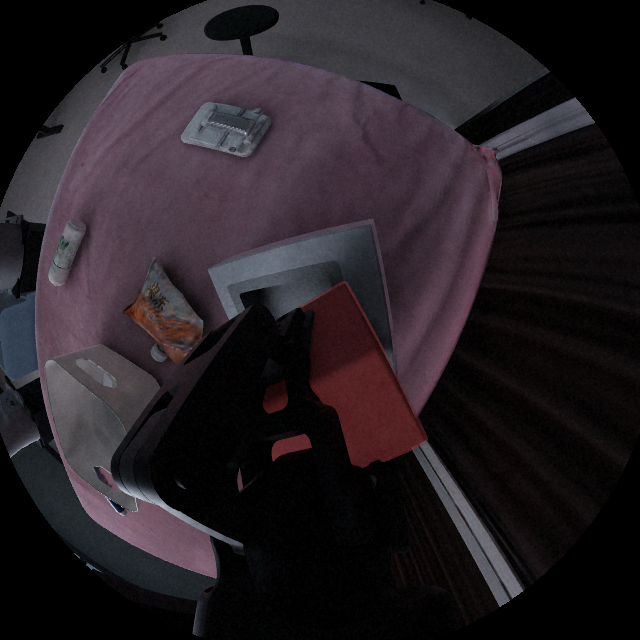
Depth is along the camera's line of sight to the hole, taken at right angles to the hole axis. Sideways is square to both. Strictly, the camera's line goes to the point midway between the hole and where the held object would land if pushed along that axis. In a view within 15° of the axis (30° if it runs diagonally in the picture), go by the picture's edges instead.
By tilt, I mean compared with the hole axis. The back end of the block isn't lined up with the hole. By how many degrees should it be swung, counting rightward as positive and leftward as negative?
-15°
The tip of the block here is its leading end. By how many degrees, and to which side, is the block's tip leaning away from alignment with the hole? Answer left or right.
15 degrees, left
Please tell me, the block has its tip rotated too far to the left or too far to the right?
Too far to the left.
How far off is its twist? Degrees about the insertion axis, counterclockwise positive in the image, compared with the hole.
+15
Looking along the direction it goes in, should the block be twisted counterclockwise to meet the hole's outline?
No.
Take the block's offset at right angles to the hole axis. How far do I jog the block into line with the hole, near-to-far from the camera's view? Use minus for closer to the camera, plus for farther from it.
+10.8 mm
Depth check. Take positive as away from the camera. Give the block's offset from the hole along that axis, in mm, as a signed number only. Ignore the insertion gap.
-10.8
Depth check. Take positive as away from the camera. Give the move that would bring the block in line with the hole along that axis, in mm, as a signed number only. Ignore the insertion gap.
+10.8
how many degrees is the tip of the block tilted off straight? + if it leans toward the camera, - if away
-11°
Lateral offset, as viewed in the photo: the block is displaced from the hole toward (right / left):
Right
